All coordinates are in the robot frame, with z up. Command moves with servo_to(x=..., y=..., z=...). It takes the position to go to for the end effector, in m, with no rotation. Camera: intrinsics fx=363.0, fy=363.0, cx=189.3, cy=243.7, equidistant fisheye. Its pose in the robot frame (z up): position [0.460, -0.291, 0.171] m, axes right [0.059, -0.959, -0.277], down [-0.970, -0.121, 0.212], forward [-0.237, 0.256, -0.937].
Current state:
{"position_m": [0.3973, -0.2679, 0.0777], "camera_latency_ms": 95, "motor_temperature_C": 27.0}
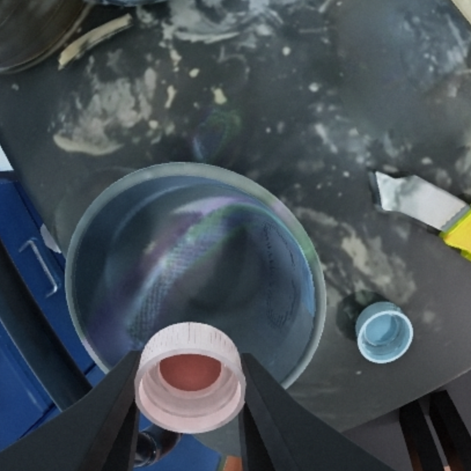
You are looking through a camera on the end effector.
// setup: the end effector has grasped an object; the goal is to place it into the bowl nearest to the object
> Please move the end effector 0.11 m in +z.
servo_to(x=0.3973, y=-0.2679, z=0.1877)
